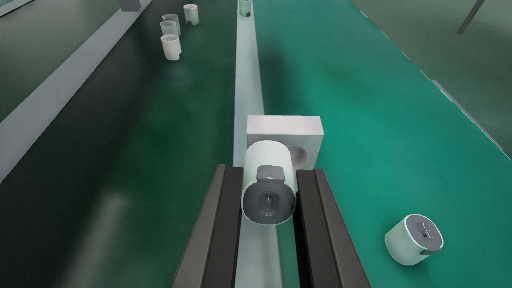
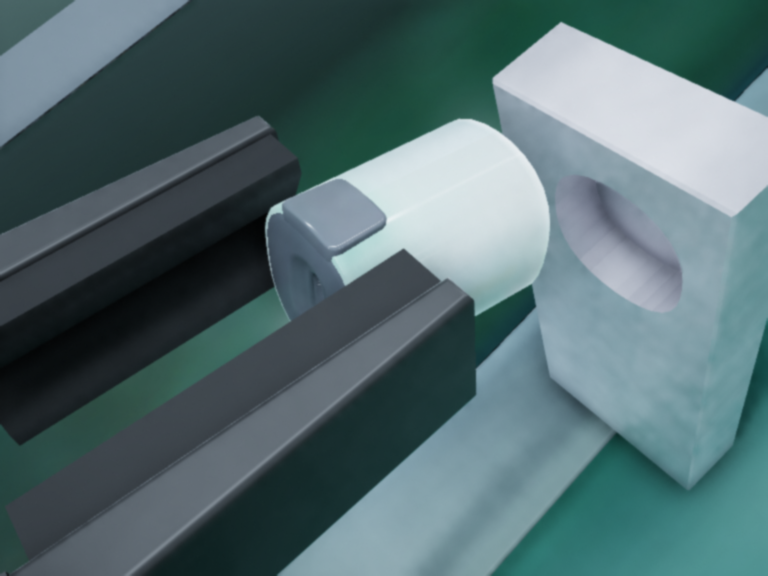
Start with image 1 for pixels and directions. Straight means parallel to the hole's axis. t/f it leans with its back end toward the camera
true
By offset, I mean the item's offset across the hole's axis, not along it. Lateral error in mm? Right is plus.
-11.8 mm
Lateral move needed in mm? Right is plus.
11.8 mm
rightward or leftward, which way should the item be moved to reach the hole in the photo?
rightward
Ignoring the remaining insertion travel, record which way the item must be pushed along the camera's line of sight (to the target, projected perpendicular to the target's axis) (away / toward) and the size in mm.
Away, 16.7 mm
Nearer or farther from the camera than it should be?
nearer
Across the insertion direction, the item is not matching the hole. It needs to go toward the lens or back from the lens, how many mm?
Back from the lens, 16.7 mm.
